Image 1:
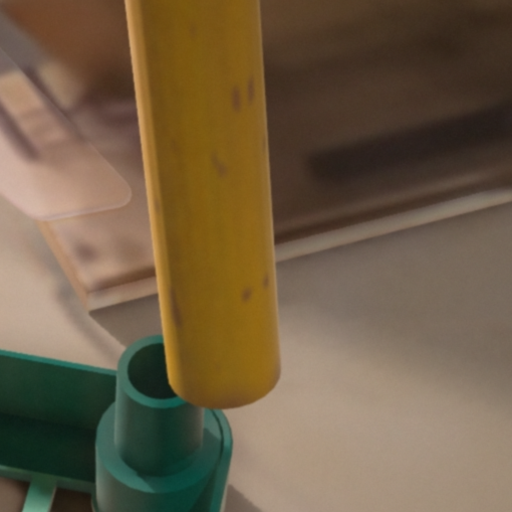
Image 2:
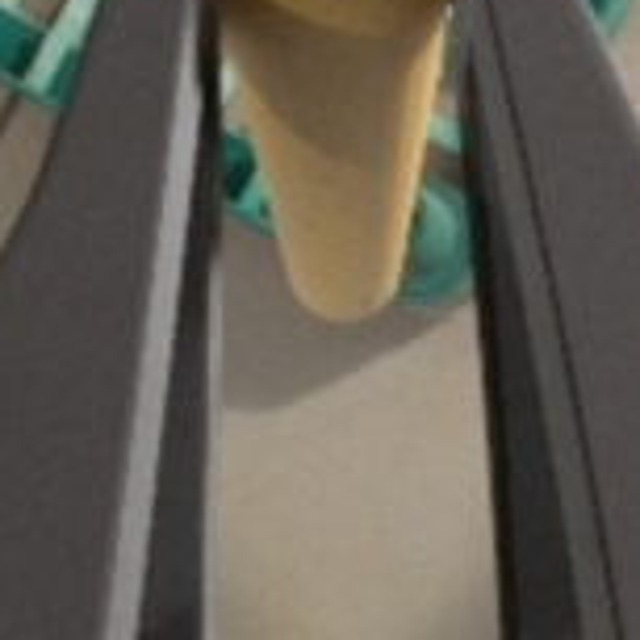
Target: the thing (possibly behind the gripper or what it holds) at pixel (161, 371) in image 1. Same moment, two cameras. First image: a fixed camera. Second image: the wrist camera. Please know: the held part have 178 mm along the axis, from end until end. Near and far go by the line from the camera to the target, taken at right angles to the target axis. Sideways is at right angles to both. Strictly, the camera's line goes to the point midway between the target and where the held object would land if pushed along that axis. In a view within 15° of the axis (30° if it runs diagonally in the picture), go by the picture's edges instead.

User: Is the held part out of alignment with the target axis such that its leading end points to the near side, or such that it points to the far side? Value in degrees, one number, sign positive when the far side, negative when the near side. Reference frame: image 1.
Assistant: -13.8
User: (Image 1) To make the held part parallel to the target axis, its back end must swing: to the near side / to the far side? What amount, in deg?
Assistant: Near side, 13.8°
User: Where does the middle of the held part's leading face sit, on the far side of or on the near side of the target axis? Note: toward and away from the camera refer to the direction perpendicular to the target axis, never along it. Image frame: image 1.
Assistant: Near side
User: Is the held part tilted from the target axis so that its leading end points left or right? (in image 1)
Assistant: Right
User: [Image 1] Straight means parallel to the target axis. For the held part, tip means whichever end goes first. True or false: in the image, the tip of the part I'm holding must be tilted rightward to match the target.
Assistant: False
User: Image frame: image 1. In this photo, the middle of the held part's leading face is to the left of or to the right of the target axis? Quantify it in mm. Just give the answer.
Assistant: Right, 11 mm
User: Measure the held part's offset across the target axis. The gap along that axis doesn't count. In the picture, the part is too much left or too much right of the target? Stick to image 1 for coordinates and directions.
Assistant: Too much right
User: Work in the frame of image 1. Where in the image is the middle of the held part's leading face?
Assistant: [224, 370]
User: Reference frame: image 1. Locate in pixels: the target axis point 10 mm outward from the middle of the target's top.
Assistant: [162, 337]
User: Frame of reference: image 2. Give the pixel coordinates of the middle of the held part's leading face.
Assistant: [344, 266]
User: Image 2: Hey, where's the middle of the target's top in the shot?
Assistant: [385, 217]
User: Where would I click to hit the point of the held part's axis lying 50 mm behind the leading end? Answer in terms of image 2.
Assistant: [342, 212]
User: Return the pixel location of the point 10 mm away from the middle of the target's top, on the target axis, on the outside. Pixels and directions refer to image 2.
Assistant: [371, 208]
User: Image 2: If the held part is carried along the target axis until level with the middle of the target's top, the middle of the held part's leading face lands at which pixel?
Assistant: [351, 269]
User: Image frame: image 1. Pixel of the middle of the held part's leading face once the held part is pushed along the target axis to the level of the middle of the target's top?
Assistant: [223, 386]
